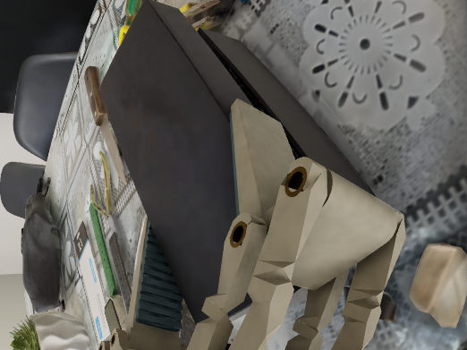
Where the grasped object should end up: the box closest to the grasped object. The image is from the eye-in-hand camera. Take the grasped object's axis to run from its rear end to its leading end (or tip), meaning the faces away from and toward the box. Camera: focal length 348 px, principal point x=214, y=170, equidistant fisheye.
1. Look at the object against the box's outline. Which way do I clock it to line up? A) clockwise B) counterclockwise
B

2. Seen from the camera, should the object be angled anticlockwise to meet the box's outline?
Yes

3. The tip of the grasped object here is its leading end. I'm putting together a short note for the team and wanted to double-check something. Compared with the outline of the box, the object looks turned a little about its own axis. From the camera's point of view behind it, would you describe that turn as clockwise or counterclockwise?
Clockwise

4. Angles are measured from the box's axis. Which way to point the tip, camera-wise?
Toward the camera.

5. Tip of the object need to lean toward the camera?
Yes

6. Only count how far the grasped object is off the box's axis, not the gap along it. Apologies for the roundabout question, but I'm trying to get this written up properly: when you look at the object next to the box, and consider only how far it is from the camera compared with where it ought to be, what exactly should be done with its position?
Move it closer to the camera

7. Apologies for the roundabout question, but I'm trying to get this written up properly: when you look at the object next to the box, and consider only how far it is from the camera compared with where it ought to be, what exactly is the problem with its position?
It's too far from the camera
